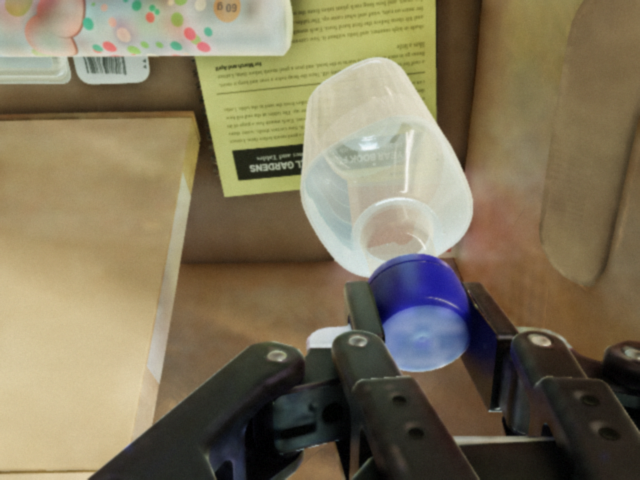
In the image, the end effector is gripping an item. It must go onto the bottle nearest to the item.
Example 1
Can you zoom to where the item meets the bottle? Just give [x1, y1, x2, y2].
[330, 190, 480, 340]
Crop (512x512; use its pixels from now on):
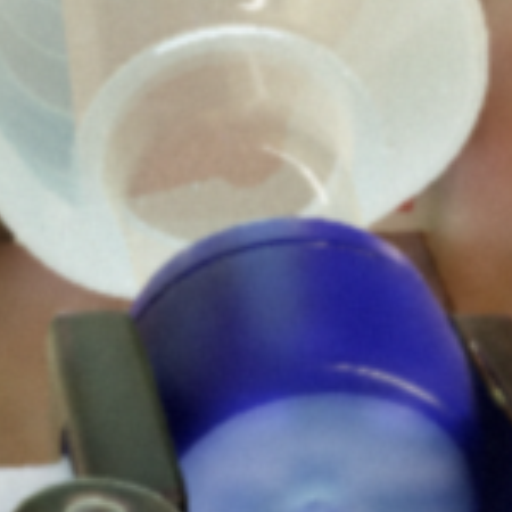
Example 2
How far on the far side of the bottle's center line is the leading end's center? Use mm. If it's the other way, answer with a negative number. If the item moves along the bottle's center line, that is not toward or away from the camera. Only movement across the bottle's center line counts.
-0.1
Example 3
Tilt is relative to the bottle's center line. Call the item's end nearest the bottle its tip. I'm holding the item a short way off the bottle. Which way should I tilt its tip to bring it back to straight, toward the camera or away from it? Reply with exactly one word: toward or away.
away
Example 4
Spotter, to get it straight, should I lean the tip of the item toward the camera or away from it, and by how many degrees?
Away from the camera, 6°
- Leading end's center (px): (276, 337)
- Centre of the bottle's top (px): (251, 262)
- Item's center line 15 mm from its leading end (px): (302, 453)
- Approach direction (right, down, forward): [0.00, -0.48, 0.88]
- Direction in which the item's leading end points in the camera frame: [-0.01, -0.58, 0.82]
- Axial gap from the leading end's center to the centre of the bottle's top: 13.4 mm
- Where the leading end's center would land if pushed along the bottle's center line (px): (256, 260)
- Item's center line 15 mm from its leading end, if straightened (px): (302, 437)
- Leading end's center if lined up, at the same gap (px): (271, 339)
